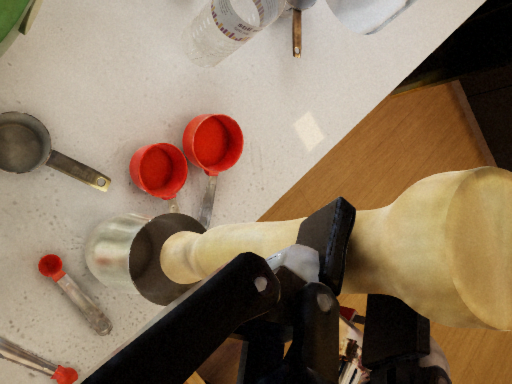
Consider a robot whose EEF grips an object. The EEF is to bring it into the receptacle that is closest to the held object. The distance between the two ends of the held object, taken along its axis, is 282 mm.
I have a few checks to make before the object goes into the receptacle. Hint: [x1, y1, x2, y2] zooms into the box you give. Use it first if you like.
[110, 134, 360, 384]
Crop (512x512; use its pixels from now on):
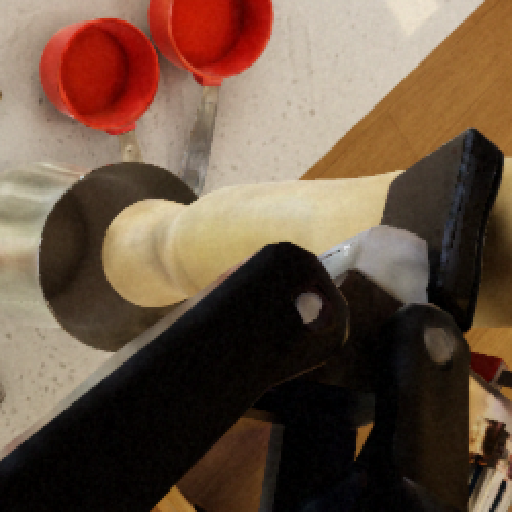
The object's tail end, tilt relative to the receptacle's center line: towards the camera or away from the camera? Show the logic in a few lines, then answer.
Leading end at (154, 252)
50 mm back along its center line: (192, 251)
If it were straight, that would be at (213, 261)
The difference has a component of 22.1 px towards the camera
At about 2.54 px/mm, that's 22.1 / 2.54 = 8.7 mm
Its tail end leans asin(8.7 / 50) = 10° that way, so its leading end points away from the camera
=> towards
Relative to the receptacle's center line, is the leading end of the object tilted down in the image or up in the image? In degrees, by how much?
down, 3 degrees
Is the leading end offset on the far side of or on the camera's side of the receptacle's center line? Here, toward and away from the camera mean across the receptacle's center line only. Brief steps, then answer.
Leading end at (154, 252), receptacle at (130, 256)
Gap along the axis ≈ 26.0 mm
Pushed straight in, it lands at (128, 249)
Its miss has a component of 3.5 px towards the camera
Scale that way ≈ 2.2 px/mm
Offset = 3.5 / 2.2 = 1.6 mm
=> camera's side
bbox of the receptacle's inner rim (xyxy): [39, 164, 211, 350]
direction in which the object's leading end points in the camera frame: [-0.41, 0.14, 0.90]
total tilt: 10 degrees
